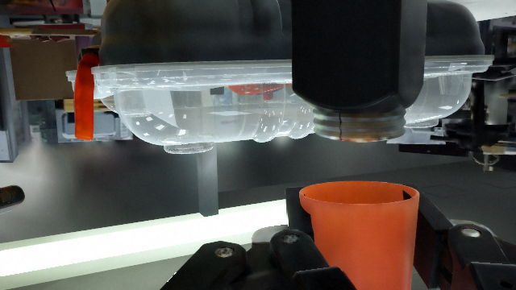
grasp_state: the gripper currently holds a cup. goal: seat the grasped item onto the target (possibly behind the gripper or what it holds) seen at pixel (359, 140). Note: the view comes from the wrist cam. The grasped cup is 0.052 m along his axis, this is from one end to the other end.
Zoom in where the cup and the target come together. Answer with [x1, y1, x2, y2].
[266, 40, 516, 290]
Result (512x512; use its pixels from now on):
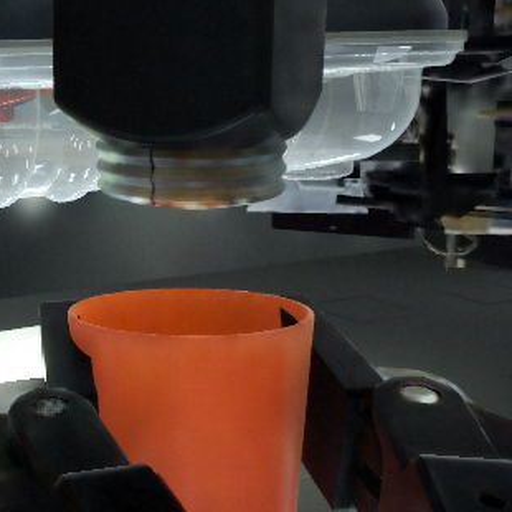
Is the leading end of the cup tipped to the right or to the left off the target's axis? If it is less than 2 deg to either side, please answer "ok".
left
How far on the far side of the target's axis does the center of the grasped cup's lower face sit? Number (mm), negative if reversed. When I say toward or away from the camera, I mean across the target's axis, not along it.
-1.9
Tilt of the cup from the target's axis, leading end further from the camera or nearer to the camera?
further
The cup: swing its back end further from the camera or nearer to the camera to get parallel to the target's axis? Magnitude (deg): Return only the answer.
4 deg further
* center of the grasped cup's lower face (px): [187, 306]
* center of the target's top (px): [190, 205]
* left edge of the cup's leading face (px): [66, 307]
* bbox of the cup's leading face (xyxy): [67, 286, 313, 333]
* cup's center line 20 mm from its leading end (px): [190, 422]
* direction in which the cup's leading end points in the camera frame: [-0.05, -1.00, -0.08]
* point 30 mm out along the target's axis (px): [188, 375]
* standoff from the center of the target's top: 17.1 mm
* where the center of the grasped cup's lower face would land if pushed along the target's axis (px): [188, 207]
